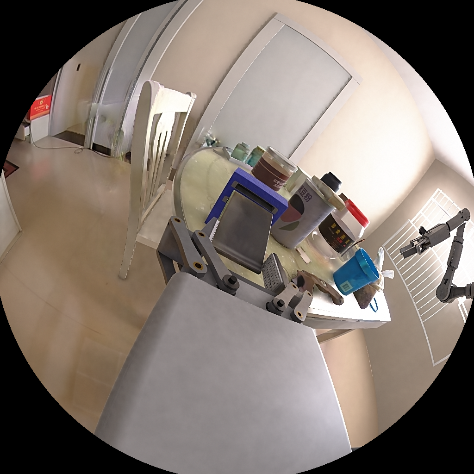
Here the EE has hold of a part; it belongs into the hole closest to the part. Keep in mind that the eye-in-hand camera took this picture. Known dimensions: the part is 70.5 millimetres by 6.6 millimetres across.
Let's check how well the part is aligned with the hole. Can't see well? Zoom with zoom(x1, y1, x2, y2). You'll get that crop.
zoom(190, 160, 310, 280)
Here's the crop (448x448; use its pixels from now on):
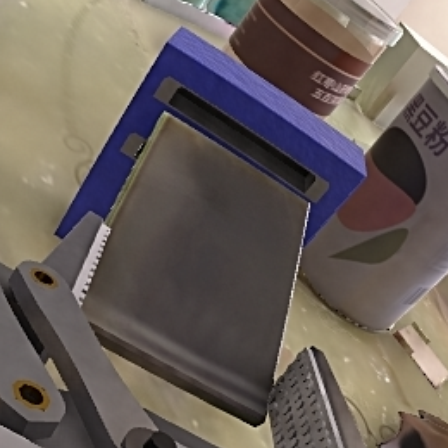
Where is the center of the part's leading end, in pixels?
(236,161)
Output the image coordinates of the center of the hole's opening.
(243,139)
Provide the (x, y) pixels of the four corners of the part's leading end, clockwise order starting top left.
(165,109), (311,202), (302,211), (158,120)
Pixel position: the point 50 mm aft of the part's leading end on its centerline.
(207,246)
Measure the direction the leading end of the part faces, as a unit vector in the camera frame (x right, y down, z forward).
[0.27, -0.73, 0.63]
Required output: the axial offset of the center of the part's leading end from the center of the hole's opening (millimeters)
29.0 mm
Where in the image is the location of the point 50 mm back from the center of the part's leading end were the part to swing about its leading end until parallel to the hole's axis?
(218,221)
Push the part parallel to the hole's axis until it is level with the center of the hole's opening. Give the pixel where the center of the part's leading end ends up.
(244,135)
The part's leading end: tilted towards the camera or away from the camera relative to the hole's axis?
Towards
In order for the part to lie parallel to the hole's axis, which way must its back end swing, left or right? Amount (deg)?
Right, 1.3°
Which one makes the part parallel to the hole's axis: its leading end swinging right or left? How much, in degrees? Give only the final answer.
Left, 1.3°
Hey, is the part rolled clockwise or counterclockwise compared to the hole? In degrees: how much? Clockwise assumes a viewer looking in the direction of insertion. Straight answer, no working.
Clockwise, 0.7°
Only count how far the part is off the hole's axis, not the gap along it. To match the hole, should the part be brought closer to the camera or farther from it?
Farther
